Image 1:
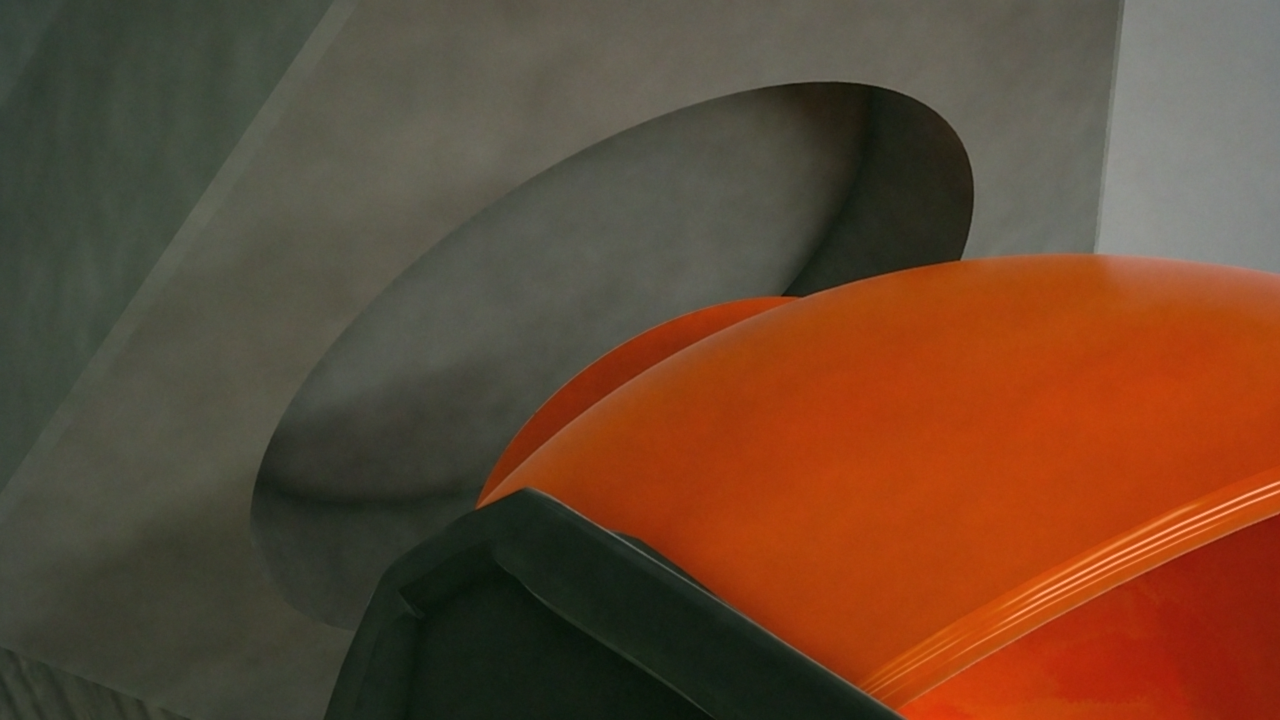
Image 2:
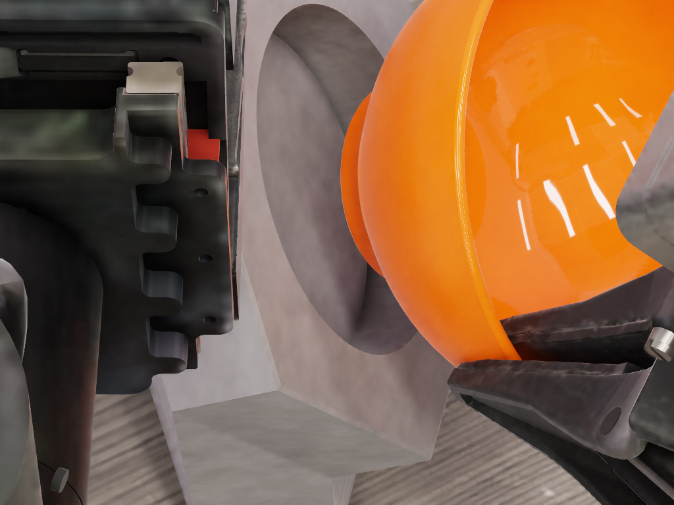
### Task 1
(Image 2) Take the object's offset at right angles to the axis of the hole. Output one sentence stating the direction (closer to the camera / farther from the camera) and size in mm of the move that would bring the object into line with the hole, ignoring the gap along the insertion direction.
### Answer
Move it 5 mm farther from the camera.
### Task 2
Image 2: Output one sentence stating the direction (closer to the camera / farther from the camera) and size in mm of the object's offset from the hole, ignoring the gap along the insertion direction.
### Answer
The object is 5 mm closer to the camera.
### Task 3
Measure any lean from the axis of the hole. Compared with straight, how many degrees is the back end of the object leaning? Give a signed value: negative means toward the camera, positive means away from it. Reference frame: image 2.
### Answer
-11°
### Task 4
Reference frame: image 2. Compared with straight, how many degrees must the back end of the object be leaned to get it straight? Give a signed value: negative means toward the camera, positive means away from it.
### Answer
+11°
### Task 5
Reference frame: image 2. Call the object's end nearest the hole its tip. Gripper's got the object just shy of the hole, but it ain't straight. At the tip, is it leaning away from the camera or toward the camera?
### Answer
Away
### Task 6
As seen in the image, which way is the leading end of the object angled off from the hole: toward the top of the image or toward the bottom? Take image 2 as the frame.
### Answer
top
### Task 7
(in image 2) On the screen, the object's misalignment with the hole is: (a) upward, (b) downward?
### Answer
(b) downward
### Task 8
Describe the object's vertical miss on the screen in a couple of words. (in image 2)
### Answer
Too far down
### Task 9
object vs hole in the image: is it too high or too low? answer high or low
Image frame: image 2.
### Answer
low
